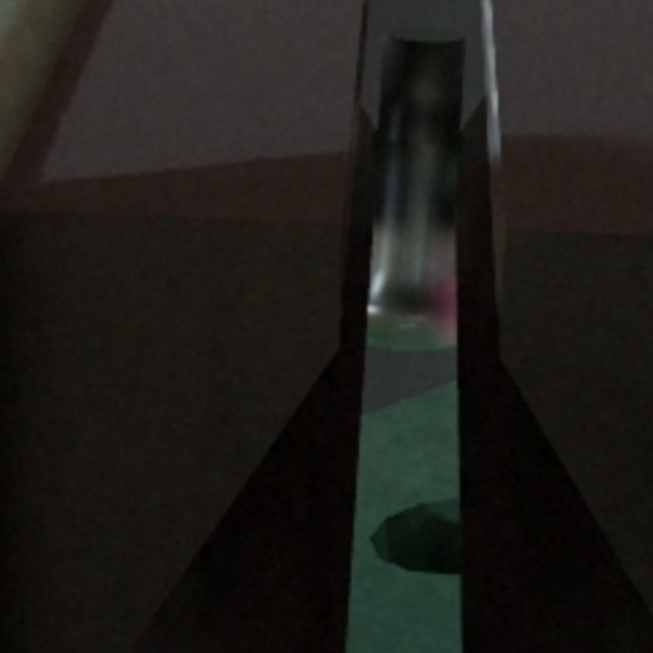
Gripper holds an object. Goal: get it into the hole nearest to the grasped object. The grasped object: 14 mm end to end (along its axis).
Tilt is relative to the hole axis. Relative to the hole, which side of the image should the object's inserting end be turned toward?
Right

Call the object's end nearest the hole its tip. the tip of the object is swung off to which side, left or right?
left

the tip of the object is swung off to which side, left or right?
left

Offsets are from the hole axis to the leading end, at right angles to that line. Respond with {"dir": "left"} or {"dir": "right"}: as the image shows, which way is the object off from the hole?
{"dir": "left"}

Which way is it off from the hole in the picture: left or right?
Left

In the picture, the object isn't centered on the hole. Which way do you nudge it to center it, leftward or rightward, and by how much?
Rightward, 1.7 mm

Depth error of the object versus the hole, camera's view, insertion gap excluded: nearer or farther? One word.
nearer
